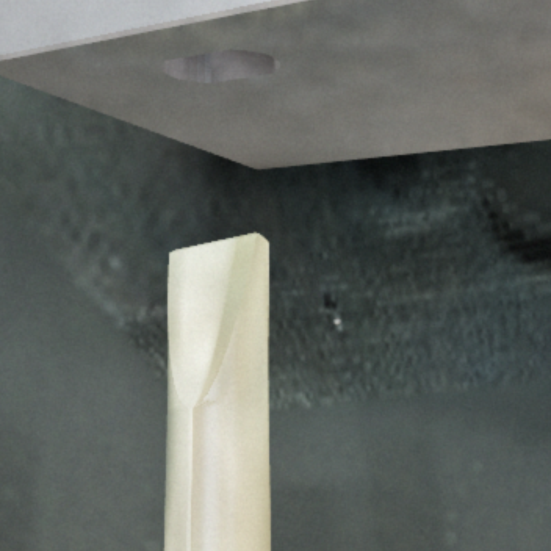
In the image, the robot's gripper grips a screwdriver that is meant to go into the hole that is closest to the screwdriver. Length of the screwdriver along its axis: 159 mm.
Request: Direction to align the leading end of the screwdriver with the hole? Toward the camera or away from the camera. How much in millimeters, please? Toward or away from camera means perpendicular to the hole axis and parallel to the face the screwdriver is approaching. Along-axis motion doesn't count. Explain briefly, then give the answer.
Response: Leading end at (218, 244), hole at (220, 67)
Gap along the axis ≈ 23.4 mm
Pushed straight in, it lands at (219, 56)
Its miss has a component of 10.8 px toward the camera
Scale that way ≈ 2.38 px/mm
Offset = 10.8 / 2.38 = 4.5 mm
So: away, 4.5 mm

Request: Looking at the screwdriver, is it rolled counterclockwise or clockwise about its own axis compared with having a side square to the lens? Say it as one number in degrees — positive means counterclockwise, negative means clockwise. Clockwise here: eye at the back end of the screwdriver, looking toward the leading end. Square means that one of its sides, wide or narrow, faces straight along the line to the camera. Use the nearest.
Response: 30

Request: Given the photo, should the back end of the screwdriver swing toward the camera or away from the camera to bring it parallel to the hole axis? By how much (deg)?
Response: away, 15 deg
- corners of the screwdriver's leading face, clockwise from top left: (167, 249), (257, 229), (270, 239), (182, 258)
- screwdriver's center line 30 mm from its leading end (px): (217, 502)
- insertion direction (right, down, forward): [0.01, -0.99, 0.14]
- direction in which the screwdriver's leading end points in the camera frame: [0.02, -0.92, 0.40]
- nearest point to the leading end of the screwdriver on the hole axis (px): (219, 248)
